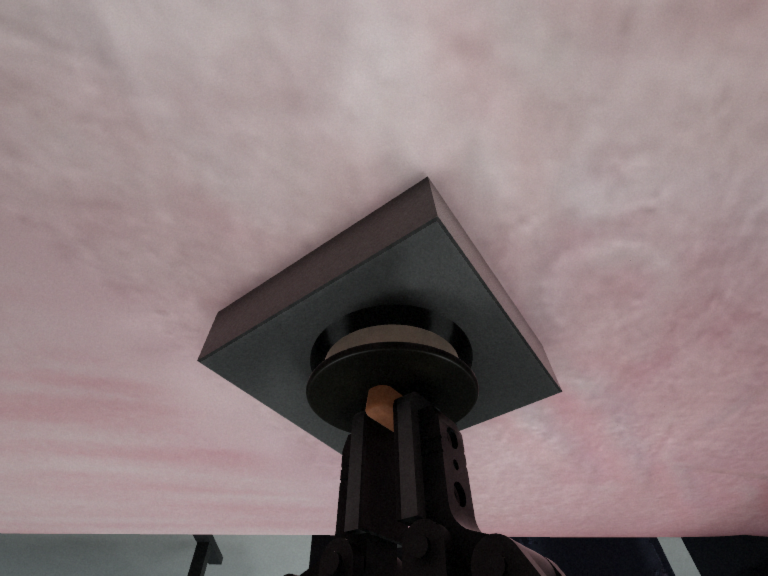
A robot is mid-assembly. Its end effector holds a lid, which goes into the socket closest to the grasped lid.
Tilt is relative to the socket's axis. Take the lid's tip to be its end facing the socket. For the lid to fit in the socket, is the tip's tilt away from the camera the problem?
No

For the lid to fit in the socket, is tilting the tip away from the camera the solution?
Yes

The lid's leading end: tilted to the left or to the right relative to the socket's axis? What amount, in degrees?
1 degree right

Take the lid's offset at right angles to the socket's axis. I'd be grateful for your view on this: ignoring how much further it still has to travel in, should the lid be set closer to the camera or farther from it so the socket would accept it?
farther

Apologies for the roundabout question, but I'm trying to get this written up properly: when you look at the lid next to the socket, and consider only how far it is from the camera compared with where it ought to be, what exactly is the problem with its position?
It's too close to the camera

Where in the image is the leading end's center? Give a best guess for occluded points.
x=391, y=366

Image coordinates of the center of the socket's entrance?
x=391, y=364

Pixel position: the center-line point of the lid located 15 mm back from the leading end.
x=392, y=403

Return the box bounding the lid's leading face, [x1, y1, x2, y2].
[325, 323, 458, 401]

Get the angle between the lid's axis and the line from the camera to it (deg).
55

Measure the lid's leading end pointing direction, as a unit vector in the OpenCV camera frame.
[0.00, -0.70, 0.71]

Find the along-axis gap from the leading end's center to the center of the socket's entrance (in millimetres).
3.0
